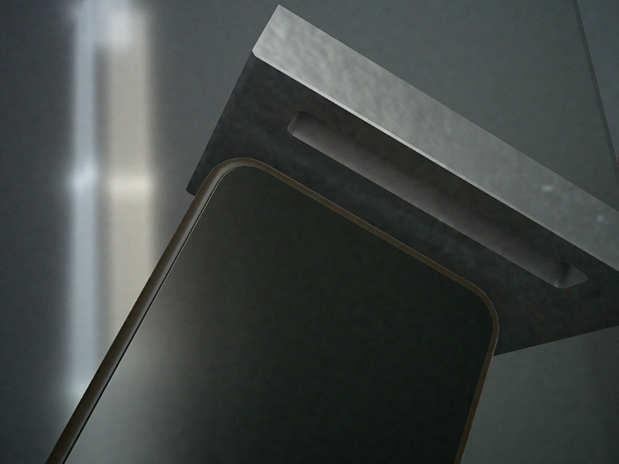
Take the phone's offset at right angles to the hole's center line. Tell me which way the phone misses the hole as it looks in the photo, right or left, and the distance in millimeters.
Left, 13 millimeters
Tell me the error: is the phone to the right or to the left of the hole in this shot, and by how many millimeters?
To the left, 13 millimeters
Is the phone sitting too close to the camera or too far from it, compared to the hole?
Too far
